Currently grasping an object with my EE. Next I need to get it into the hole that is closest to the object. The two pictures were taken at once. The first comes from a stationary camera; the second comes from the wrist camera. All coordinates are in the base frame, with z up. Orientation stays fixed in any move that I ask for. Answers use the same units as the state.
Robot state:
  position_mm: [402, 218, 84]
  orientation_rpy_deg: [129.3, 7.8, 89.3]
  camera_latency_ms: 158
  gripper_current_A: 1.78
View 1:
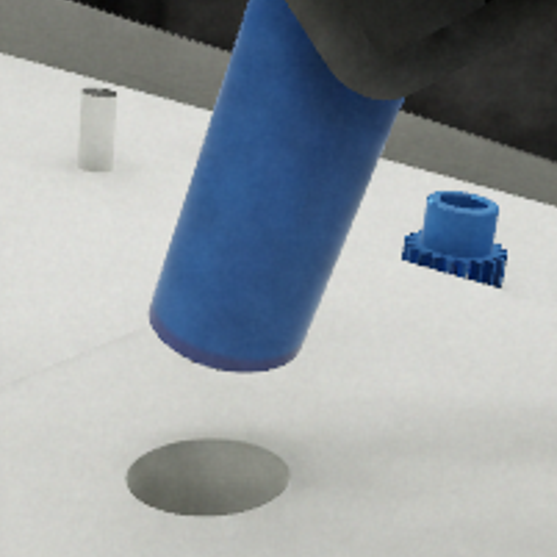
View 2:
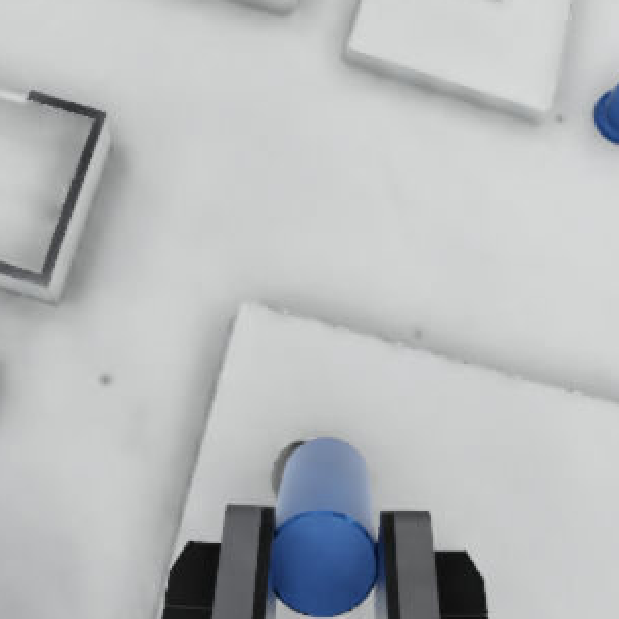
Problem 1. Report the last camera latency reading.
158 ms
